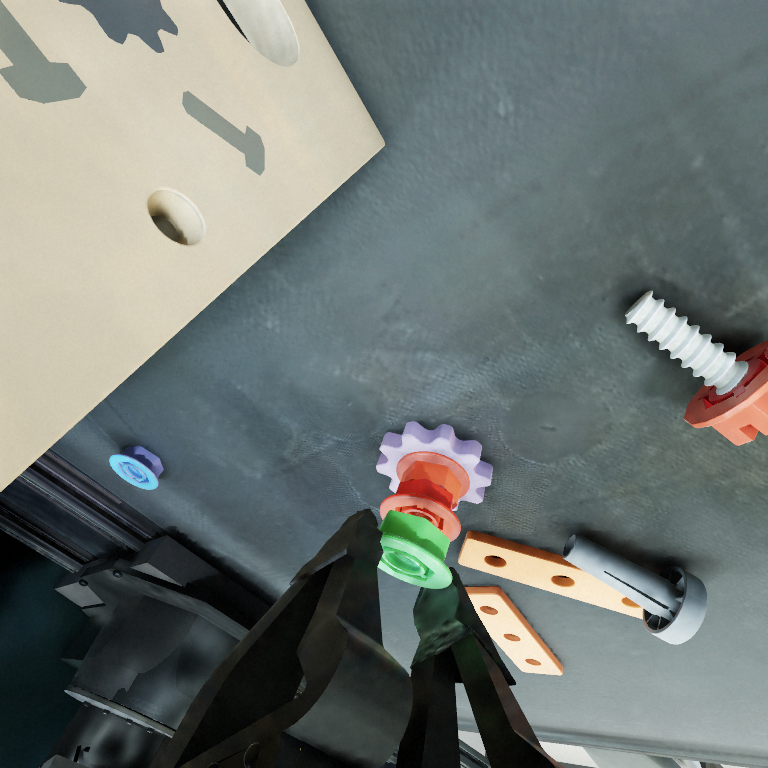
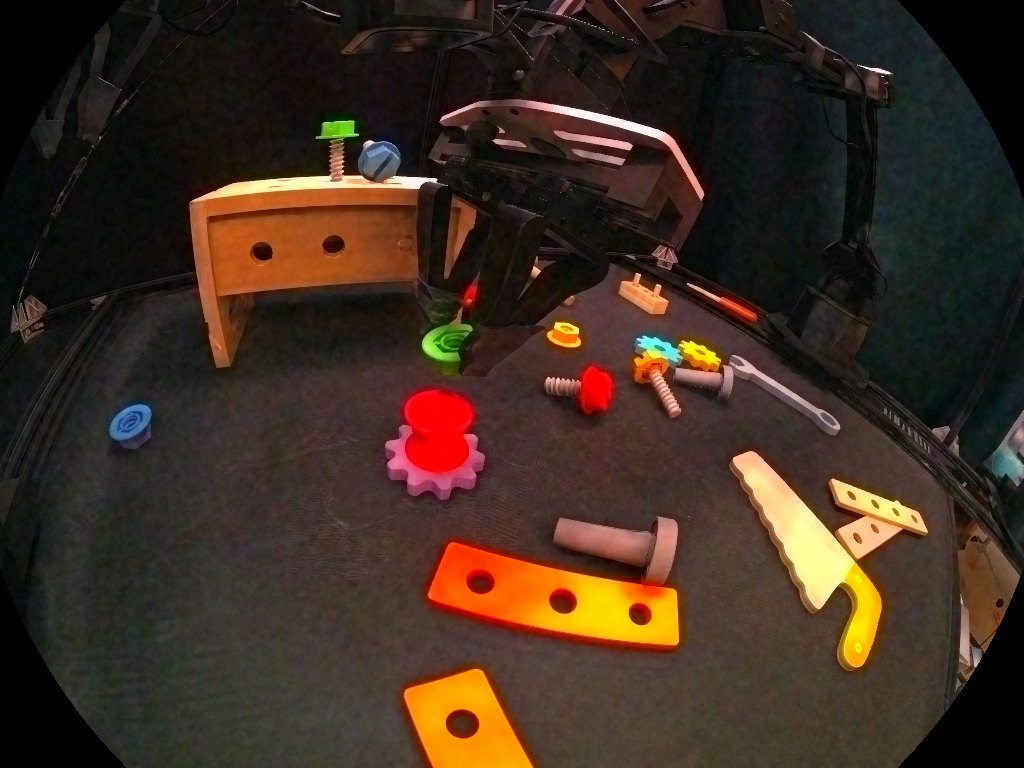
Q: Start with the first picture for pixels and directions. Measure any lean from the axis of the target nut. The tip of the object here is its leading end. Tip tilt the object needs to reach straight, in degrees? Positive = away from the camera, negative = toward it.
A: +7°
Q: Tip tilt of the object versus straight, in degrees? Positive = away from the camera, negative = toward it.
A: -7°
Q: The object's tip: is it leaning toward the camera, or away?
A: toward
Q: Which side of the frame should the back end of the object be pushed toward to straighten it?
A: Right
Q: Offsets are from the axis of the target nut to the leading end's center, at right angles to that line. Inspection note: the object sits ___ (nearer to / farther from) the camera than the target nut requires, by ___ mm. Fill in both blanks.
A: Nearer to, 21.8 mm
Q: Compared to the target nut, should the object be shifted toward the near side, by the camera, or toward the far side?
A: Toward the far side, 21.8 mm.
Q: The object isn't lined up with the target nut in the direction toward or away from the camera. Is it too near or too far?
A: Too near
